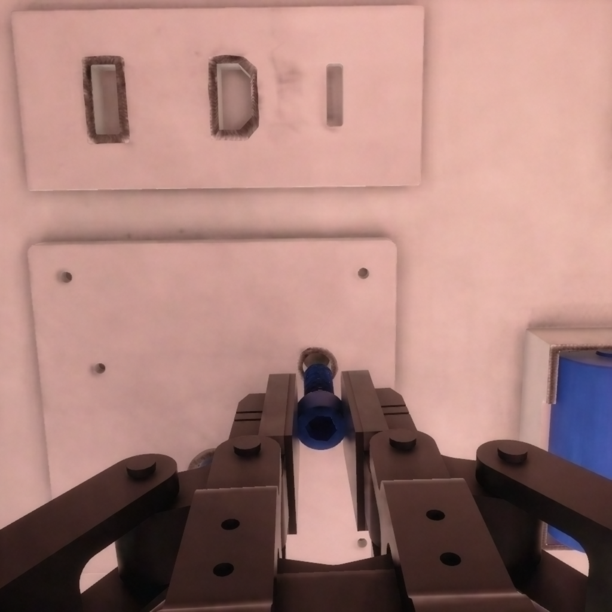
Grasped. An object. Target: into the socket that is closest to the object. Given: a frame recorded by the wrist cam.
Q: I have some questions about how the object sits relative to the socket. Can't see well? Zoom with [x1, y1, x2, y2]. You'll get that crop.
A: [240, 320, 360, 440]
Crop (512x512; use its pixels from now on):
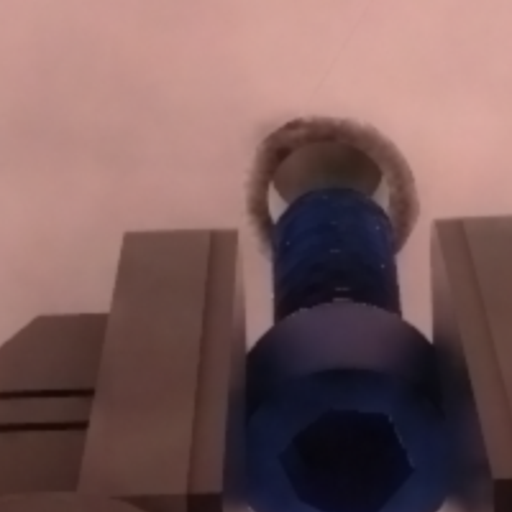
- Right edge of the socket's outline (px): (389, 195)
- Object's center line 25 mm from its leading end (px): (344, 436)
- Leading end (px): (332, 238)
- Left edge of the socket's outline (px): (267, 203)
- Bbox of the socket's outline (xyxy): [269, 140, 389, 257]
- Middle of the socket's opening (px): (328, 199)
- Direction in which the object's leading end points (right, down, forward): [-0.01, -0.35, 0.93]

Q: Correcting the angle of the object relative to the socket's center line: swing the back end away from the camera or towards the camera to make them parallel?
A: Towards
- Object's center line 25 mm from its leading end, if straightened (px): (340, 370)
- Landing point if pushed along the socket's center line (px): (328, 173)
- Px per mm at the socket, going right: 13.8

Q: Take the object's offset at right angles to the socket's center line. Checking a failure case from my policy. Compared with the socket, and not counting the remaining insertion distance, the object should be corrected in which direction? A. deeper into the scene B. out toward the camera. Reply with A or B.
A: A

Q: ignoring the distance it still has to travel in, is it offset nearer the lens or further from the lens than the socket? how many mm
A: nearer the lens, 2 mm
